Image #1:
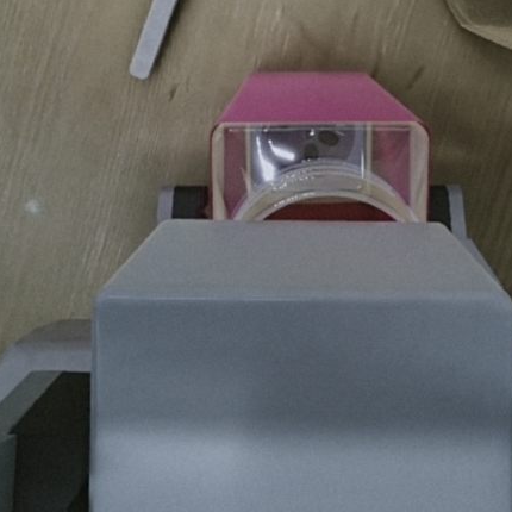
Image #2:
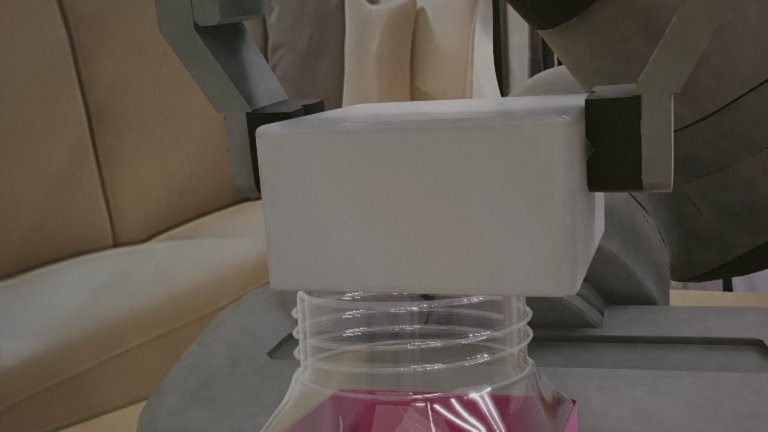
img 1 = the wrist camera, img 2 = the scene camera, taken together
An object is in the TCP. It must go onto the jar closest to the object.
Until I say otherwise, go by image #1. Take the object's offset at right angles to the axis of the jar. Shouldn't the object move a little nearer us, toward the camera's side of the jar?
Yes
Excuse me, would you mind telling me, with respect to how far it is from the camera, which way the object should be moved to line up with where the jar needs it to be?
Nearer the camera
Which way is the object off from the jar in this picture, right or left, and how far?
Left, 6.1 mm
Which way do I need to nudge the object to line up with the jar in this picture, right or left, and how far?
Right, 6.1 mm
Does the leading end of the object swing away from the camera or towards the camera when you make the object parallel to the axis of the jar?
towards
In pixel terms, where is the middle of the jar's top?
(328, 298)
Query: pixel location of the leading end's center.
(301, 366)
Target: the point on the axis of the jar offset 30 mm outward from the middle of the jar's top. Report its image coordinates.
(344, 429)
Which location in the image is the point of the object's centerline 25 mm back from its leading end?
(301, 480)
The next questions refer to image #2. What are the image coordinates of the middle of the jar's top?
(410, 283)
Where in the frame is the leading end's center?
(451, 257)
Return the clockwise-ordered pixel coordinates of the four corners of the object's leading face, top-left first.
(265, 290), (366, 229), (605, 229), (576, 298)
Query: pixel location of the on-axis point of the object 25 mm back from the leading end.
(445, 132)
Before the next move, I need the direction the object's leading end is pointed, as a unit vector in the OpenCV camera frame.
[0.06, 0.98, 0.18]
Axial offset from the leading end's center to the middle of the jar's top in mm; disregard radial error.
3.4 mm
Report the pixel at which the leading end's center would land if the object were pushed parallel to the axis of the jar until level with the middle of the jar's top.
(452, 274)
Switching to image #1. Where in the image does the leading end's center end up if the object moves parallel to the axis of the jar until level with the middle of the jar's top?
(301, 354)
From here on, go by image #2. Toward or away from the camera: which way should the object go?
Toward the camera
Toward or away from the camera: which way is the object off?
Away from the camera
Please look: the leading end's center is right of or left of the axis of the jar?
right
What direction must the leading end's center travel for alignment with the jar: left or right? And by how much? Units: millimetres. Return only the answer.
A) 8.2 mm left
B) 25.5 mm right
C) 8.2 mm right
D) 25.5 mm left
A
